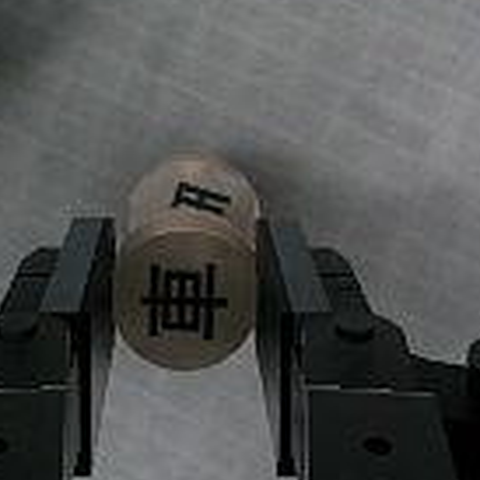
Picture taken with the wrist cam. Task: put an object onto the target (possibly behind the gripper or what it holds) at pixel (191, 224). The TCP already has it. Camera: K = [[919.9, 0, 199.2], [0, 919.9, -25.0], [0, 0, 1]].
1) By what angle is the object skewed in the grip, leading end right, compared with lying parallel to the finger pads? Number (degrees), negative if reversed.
0
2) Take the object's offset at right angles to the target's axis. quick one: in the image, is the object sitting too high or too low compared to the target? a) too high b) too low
b
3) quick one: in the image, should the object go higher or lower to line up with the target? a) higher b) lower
a
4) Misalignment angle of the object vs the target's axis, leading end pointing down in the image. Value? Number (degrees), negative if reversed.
-9
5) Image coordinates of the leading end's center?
(185, 274)
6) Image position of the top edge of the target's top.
(191, 158)
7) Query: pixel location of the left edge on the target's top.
(126, 223)
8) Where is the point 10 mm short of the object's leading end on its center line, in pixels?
(184, 300)
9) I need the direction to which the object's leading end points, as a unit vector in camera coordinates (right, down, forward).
[-0.01, -0.09, 1.00]
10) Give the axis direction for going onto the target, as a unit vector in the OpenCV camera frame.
[0.05, 0.06, 1.00]
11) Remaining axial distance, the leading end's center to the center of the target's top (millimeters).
Hard to tell from nearly end-on: about 4 to 23 mm. A side view would settle it.
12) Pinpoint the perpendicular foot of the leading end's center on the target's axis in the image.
(186, 241)
